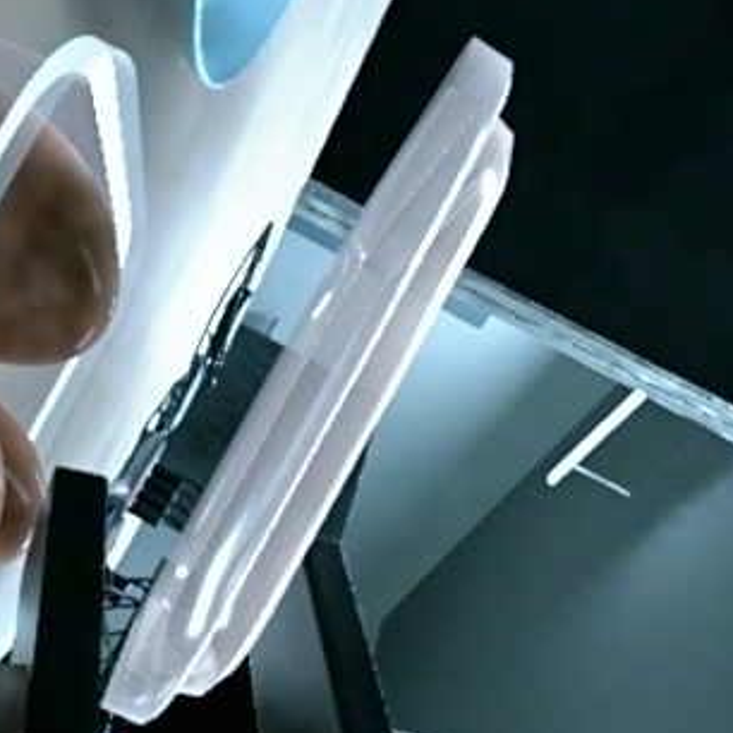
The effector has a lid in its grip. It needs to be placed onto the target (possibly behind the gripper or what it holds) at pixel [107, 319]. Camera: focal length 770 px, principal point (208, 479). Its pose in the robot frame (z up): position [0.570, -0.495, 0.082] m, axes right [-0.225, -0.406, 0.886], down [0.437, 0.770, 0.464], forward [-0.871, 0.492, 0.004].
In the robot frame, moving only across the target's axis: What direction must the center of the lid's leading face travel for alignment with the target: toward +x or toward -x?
+x

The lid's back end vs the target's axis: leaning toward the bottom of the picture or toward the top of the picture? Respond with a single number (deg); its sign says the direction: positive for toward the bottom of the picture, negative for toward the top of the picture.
1.4

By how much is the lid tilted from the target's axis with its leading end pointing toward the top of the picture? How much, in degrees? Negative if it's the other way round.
1.4

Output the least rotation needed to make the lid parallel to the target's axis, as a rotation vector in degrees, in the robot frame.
[2, 0, 0]

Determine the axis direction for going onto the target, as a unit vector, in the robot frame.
[0.00, 0.00, -1.00]

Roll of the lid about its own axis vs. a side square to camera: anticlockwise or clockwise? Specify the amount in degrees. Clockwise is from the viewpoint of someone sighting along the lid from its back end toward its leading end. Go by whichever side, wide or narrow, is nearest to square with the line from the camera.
clockwise, 8.0°

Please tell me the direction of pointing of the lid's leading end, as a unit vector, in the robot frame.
[0.00, -0.03, -1.00]

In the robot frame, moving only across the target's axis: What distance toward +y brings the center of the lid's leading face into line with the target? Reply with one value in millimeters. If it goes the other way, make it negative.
-1

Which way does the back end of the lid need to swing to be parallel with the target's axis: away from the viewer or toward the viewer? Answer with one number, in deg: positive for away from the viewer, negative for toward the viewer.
-0.7
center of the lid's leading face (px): (260, 401)
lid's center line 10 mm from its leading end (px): (310, 429)
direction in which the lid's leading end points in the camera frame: [-0.87, -0.48, -0.02]
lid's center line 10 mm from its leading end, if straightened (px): (310, 428)
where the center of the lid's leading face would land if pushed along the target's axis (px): (108, 322)
